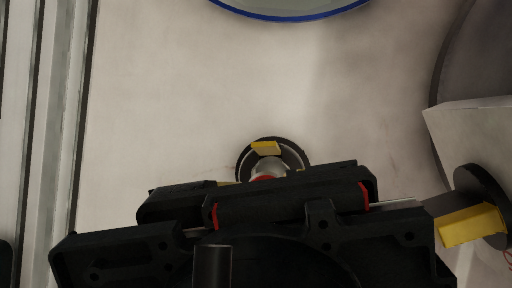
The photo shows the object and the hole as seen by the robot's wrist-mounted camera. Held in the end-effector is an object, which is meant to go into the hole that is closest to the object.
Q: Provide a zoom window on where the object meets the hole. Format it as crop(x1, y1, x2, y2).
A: crop(200, 120, 300, 220)
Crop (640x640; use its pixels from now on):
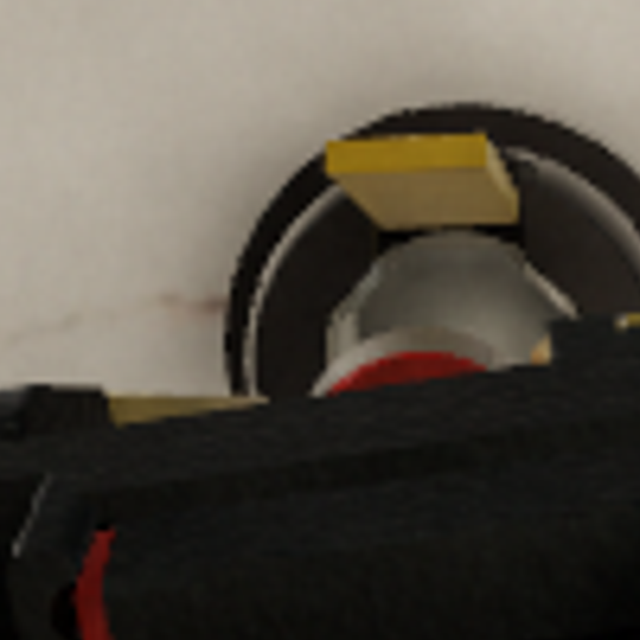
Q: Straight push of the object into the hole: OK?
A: Not yet. Tilt the object's tail end 5° left and 9° up in the image, pivoting on its leading end. Then guide it straight in.
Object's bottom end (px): (425, 446)
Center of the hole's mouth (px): (456, 388)
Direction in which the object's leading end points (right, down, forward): [0.05, -0.22, 0.97]
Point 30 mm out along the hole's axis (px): (423, 452)
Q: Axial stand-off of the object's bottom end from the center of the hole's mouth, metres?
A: Hard to tell from nearly end-on: probably 0.010 to 0.033 m. A look from the side would settle it.
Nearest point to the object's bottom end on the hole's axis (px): (425, 448)
